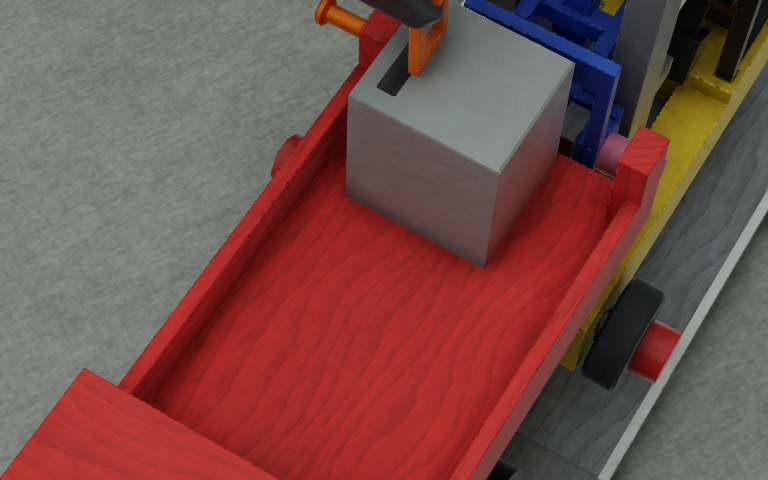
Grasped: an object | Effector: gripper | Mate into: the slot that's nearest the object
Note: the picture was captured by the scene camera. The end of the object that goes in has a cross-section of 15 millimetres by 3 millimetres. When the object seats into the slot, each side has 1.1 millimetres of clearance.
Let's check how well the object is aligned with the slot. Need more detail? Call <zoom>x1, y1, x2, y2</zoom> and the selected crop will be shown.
<zoom>370, 0, 540, 170</zoom>
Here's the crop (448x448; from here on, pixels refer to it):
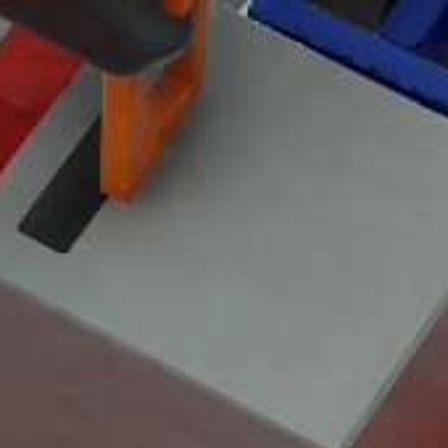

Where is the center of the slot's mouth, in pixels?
[90, 174]

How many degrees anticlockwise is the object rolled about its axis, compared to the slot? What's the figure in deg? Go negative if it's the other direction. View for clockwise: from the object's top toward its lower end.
4

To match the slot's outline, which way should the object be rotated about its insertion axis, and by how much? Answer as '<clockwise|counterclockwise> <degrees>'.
clockwise 4

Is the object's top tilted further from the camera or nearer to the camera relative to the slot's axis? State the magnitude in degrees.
further, 1°

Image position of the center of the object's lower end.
[151, 137]

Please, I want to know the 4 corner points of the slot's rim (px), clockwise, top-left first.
[114, 93], [165, 119], [65, 256], [14, 229]

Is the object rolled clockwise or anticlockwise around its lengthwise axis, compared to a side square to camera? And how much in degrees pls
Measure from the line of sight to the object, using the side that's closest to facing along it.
clockwise, 24°

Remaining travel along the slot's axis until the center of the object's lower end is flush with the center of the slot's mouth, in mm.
1 mm

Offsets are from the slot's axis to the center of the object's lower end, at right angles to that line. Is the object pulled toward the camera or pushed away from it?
pushed

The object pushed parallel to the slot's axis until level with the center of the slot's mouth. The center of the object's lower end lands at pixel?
[151, 143]

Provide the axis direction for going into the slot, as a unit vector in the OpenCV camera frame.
[-0.03, 0.49, 0.87]
